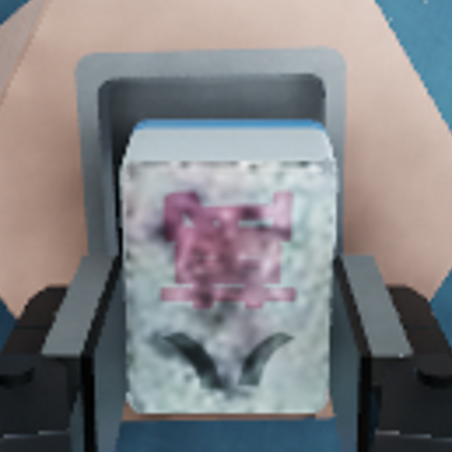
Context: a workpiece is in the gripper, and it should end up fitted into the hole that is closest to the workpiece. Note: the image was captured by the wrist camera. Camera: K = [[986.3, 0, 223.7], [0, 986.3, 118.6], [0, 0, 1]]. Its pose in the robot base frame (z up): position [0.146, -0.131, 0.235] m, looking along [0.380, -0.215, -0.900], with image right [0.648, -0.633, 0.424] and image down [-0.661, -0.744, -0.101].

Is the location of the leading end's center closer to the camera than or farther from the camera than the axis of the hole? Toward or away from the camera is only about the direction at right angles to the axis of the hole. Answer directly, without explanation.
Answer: Farther
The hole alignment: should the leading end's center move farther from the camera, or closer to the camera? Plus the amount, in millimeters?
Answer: 4 mm closer
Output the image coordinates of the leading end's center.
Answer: (229, 238)
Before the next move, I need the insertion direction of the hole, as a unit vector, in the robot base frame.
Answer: [0.57, 0.00, -0.82]
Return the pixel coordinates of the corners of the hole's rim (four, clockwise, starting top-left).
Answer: (95, 78), (325, 72), (325, 338), (113, 341)
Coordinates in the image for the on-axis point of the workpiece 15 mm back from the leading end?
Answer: (228, 275)
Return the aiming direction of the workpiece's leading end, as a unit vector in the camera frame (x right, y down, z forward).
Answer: [0.01, -0.28, 0.96]
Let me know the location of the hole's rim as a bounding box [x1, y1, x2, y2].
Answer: [95, 72, 325, 341]
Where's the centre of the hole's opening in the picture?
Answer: (214, 213)
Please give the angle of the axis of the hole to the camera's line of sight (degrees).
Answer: 22
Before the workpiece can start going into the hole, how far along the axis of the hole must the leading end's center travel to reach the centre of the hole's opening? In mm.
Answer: 0 mm
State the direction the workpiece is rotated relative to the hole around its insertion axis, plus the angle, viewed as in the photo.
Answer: clockwise, 2°
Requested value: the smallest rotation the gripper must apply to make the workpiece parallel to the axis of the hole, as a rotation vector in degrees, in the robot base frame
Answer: [0, -1, 0]
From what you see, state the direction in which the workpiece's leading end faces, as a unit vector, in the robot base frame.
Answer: [0.56, 0.00, -0.83]
